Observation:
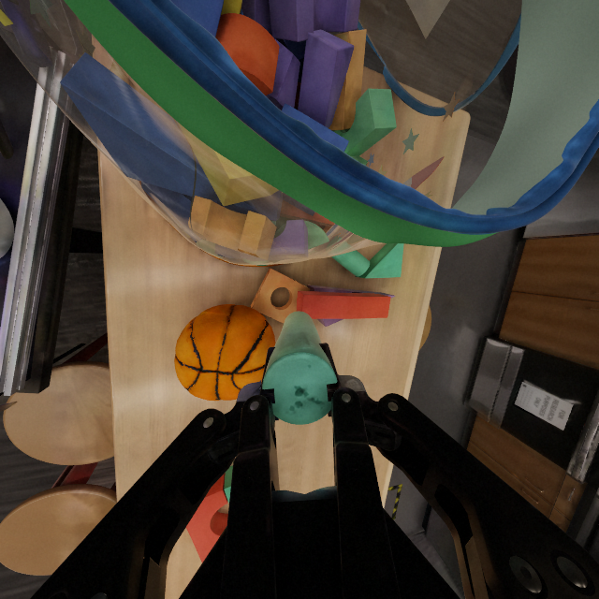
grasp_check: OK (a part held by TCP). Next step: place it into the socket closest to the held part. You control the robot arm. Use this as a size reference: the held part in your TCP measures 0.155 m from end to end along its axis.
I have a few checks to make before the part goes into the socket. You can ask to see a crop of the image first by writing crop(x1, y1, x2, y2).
crop(230, 250, 390, 410)
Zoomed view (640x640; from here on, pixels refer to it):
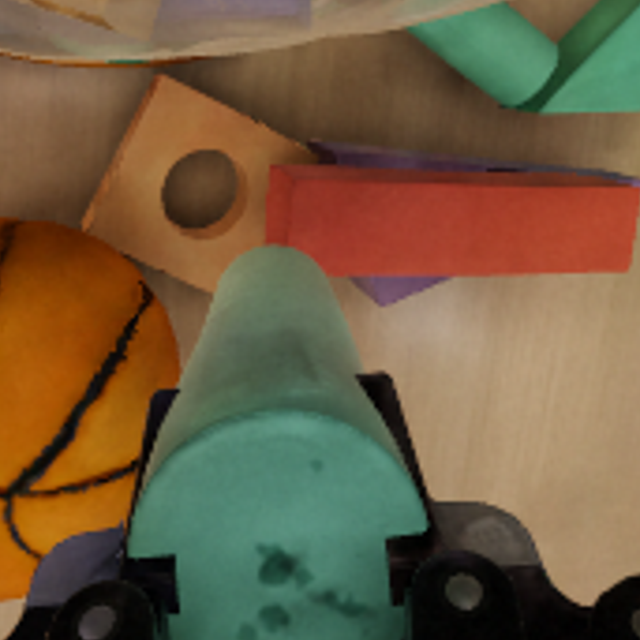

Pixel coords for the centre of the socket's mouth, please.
x=206, y=195

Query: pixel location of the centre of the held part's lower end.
x=274, y=302

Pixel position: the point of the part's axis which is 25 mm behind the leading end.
x=274, y=320

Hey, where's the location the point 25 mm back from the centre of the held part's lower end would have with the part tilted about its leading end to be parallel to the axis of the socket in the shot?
x=297, y=330

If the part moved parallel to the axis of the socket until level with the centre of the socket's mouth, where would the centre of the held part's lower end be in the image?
x=215, y=233

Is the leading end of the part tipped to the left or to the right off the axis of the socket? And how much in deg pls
15° right

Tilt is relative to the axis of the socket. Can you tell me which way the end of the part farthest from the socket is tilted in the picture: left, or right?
Left

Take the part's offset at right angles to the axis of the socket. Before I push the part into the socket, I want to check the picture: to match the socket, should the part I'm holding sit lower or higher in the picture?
higher

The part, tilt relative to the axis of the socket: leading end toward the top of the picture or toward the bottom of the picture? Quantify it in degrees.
7° down

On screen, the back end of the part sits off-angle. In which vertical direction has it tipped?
Up
